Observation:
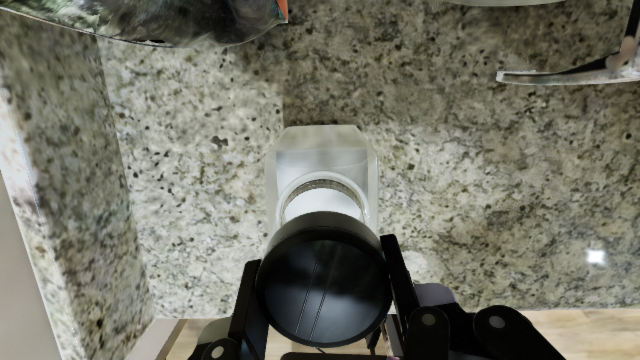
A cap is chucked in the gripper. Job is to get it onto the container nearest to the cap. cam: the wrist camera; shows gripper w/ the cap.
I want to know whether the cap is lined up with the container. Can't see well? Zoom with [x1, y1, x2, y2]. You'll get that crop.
[230, 120, 460, 350]
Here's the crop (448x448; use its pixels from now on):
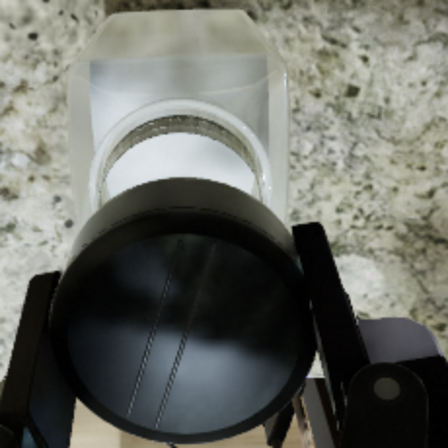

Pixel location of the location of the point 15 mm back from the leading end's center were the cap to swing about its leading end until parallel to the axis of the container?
(185, 325)

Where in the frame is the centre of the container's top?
(180, 211)

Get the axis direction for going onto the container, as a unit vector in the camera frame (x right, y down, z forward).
[0.00, -0.29, 0.96]

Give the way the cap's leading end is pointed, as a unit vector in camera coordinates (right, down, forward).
[0.02, -0.29, 0.96]

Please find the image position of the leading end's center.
(184, 285)

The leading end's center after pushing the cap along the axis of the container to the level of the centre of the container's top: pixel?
(183, 222)

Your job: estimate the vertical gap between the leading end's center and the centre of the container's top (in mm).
32.6 mm

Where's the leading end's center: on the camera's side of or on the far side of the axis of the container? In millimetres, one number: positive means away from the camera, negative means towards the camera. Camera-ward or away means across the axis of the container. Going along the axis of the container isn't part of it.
3.5
